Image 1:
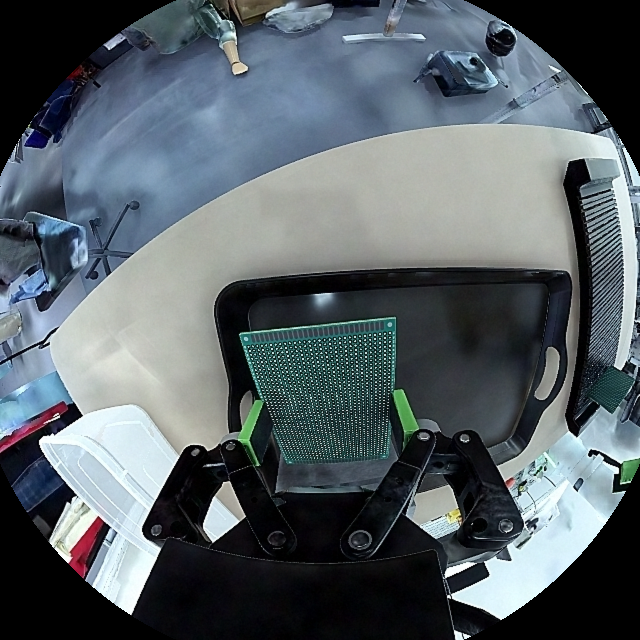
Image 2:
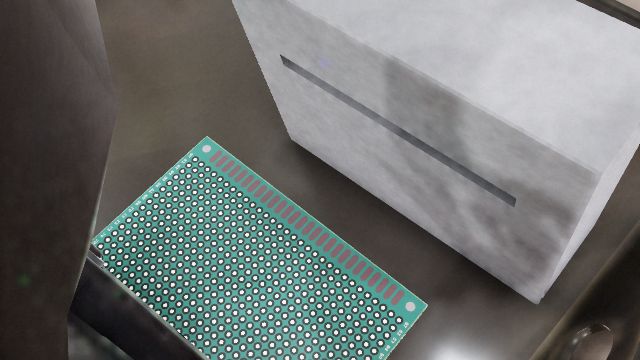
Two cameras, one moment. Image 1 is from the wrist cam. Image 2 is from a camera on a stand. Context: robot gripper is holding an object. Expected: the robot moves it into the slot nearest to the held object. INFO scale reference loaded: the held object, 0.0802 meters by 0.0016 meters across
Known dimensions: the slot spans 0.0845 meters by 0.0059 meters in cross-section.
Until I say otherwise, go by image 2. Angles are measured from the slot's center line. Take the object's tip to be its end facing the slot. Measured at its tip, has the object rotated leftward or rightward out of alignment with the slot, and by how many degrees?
Rightward, 2.8°
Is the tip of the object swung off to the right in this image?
Yes.
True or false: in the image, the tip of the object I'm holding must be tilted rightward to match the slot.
False
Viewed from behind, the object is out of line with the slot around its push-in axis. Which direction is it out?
Clockwise
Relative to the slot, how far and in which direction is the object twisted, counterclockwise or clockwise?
It's twisted 5.0° clockwise.
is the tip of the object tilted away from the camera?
yes
